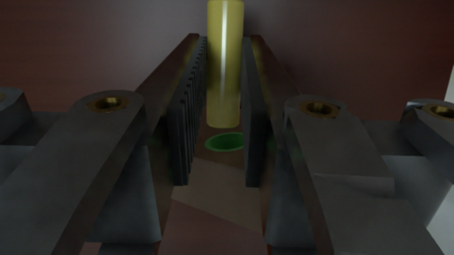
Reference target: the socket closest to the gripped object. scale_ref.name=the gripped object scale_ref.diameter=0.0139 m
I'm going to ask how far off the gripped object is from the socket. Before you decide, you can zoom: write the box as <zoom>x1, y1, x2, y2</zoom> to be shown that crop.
<zoom>130, 0, 310, 180</zoom>
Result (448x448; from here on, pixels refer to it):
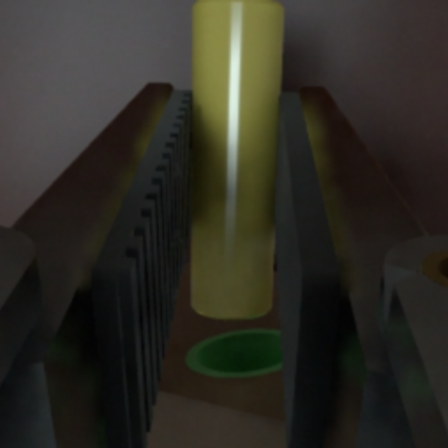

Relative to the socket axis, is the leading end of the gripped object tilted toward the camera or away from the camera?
Toward

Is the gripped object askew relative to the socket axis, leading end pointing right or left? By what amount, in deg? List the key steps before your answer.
Leading end at (231, 316)
30 mm back along its center line: (235, 138)
If it were straight, that would be at (210, 139)
The difference has a component of 25.3 px right
At about 6.25 px/mm, that's 25.3 / 6.25 = 4.0 mm
Its back end leans asin(4.0 / 30) = 8° that way, so its leading end points left
Answer: 8° left

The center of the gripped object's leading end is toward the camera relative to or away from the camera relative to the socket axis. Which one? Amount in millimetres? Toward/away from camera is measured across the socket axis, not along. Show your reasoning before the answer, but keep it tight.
Leading end at (231, 316), socket at (245, 351)
Gap along the axis ≈ 6.8 mm
Pushed straight in, it lands at (235, 351)
Its miss has a component of 0.8 px away from the camera
Scale that way ≈ 2.17 px/mm
Offset = 0.8 / 2.17 = 0.4 mm
Answer: 0.4 mm away

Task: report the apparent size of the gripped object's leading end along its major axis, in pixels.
74

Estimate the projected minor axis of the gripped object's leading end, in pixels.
23

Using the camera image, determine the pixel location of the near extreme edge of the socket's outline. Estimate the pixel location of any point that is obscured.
(248, 371)

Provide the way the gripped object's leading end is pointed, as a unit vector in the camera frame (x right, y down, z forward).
[-0.03, 0.95, 0.31]

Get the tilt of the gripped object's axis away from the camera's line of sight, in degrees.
72

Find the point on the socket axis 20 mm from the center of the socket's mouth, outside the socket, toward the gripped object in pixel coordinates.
(233, 241)

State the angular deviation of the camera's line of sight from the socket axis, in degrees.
67

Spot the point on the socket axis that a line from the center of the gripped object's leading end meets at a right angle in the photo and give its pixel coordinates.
(241, 315)

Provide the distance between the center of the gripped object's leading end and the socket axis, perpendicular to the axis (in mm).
1.8
